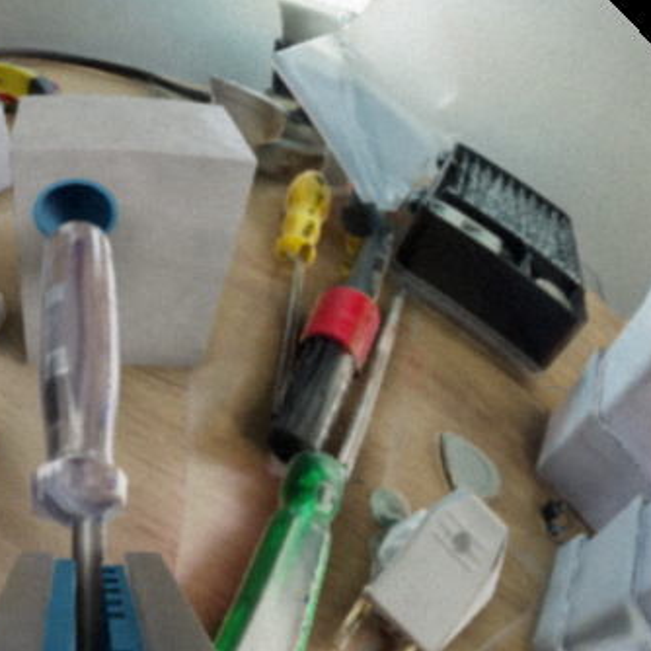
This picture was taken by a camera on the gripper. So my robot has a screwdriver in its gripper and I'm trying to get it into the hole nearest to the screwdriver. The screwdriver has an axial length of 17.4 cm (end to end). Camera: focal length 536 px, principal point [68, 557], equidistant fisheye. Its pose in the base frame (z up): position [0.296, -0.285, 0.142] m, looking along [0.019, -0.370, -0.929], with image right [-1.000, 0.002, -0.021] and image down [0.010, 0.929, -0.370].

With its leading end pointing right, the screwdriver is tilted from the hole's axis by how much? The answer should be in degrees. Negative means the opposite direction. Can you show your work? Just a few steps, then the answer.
Leading end at [77, 240]
50 mm back along its center line: [79, 380]
If it were straight, that would be at [80, 379]
The difference has a component of 1.3 px left
At about 4.96 px/mm, that's 1.3 / 4.96 = 0.3 mm
Its tail end leans asin(0.3 / 50) = 0° that way
=> 0
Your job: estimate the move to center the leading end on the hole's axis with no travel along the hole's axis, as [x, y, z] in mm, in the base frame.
[0.3, 0.0, 4.2]
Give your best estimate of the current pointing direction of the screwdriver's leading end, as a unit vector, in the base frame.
[-0.01, -1.00, 0.01]
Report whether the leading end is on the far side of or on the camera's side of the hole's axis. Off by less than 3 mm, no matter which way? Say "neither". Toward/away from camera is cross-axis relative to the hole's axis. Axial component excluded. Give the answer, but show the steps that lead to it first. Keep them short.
Leading end at [77, 240], hole at [75, 213]
Gap along the axis ≈ 7.1 mm
Pushed straight in, it lands at [77, 226]
Its miss has a component of 12.5 px away from the camera
Scale that way ≈ 2.98 px/mm
Offset = 12.5 / 2.98 = 4.2 mm
=> Far side
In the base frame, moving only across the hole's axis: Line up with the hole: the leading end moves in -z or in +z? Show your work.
Move right ≈ -0.3 mm, along [-1.00, 0.00, 0.01]
Move away from the camera ≈ -4.2 mm, along [-0.01, 0.00, -1.00]
z: -0.3 × 0.01 + -4.2 × -1.0 = 4.2 mm
=> +z
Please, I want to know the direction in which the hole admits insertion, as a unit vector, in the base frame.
[0.00, -1.00, 0.00]
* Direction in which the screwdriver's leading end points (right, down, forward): [0.00, -0.93, 0.36]
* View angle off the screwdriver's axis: 35°
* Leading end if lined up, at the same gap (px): [75, 227]
